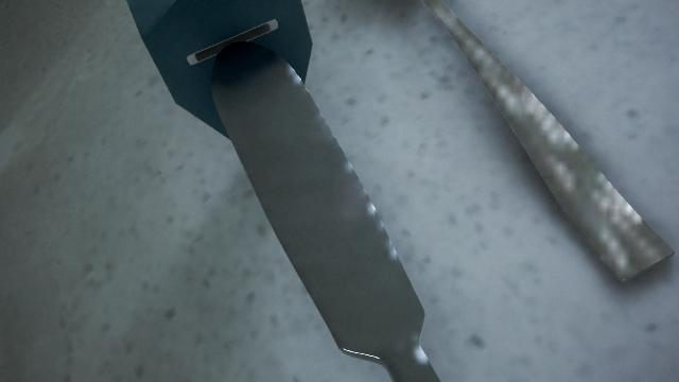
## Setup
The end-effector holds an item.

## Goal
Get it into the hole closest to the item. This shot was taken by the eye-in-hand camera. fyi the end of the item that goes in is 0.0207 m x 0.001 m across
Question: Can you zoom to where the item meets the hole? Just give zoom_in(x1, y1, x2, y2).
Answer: zoom_in(100, 0, 390, 290)
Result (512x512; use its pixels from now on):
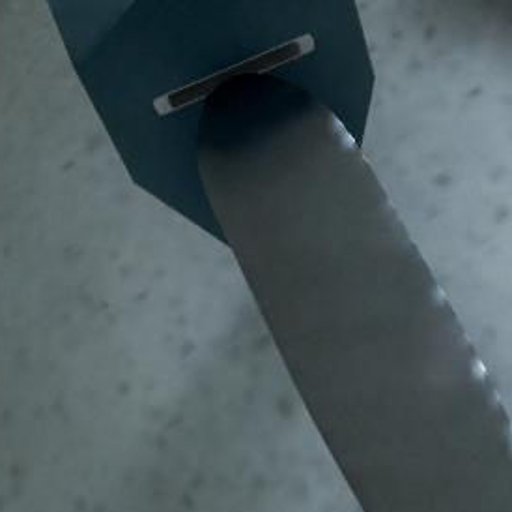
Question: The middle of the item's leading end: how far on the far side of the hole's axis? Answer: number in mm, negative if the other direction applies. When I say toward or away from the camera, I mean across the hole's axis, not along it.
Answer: -0.2
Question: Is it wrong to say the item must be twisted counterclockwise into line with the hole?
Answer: No
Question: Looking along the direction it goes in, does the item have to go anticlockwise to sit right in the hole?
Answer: Yes
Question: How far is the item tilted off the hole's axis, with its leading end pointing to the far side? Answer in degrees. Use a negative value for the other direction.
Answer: -4
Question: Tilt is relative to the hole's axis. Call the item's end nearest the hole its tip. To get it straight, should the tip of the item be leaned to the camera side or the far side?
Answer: Lean it 4° to the far side.
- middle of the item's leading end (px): (235, 77)
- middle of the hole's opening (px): (235, 74)
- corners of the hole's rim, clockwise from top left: (165, 96), (298, 39), (303, 53), (171, 109)
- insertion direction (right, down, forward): [-0.39, -0.70, 0.60]
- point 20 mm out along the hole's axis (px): (276, 152)
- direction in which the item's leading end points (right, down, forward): [-0.41, -0.74, 0.54]
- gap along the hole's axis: 1.0 mm
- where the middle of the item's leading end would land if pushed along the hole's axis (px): (233, 74)
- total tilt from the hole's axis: 4 degrees
